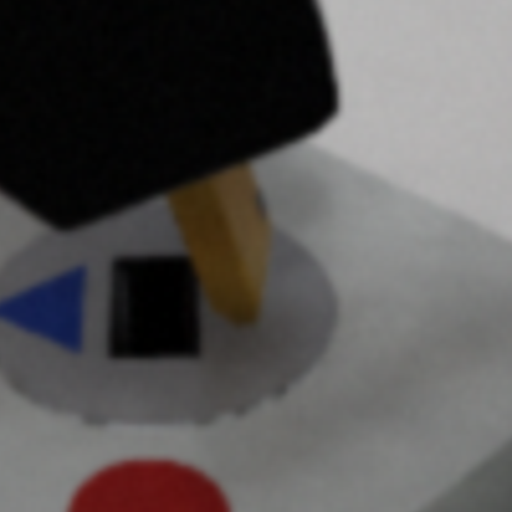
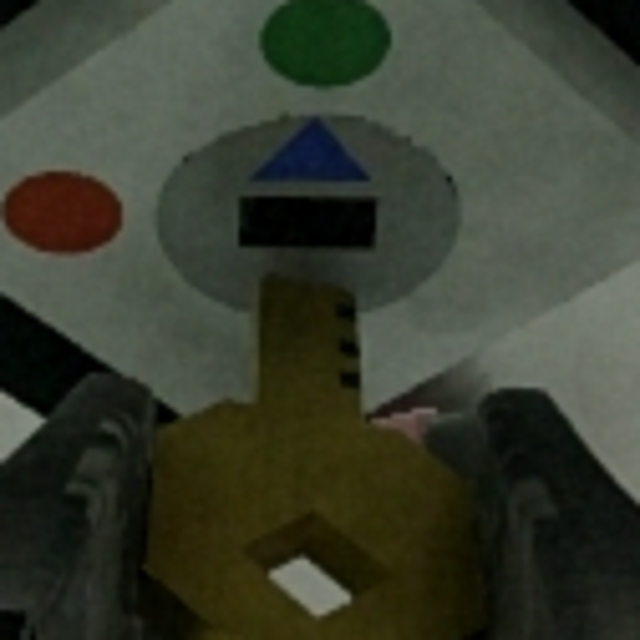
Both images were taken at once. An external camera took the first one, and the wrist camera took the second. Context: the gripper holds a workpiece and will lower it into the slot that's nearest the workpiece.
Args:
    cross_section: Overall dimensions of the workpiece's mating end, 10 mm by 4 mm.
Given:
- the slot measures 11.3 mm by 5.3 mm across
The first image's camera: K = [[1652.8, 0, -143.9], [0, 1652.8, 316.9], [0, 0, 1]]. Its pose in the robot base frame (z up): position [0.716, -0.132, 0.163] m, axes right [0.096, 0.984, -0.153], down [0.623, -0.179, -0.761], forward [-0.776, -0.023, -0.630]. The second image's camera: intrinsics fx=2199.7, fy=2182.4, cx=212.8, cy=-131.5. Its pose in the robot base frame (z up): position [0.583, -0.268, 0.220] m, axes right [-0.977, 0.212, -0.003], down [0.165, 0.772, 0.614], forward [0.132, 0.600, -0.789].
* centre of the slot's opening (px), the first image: [154, 305]
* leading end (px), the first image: [252, 293]
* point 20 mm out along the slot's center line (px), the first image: [143, 107]
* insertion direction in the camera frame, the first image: [0.15, 0.76, 0.63]
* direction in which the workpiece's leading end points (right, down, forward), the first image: [0.41, 0.71, 0.57]
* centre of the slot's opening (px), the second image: [307, 223]
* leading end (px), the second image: [303, 287]
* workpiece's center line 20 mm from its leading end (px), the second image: [305, 407]
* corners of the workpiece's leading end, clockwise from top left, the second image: [261, 266], [350, 282], [344, 307], [256, 291]
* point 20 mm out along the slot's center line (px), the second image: [314, 385]
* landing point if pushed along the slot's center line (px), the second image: [302, 278]
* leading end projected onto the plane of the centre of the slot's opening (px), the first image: [252, 303]
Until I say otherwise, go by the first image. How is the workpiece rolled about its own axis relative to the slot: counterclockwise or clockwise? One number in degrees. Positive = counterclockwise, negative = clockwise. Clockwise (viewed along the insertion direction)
-9
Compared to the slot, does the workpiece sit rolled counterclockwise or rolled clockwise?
clockwise
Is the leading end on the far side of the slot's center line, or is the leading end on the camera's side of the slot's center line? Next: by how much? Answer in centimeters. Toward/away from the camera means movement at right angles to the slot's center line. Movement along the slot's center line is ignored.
0.01 cm to the camera's side
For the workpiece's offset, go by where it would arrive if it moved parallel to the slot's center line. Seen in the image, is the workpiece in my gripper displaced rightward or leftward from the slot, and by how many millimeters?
Rightward, 8.2 mm
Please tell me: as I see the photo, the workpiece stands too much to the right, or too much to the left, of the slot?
Too much to the right
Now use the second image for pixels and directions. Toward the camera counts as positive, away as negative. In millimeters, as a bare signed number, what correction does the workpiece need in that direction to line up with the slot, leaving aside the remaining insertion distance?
8.1
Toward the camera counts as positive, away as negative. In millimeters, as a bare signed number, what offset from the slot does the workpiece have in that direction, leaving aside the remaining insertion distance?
-8.1
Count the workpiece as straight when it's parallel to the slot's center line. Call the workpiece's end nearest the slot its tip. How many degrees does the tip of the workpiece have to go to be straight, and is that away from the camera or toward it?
16°, toward the camera
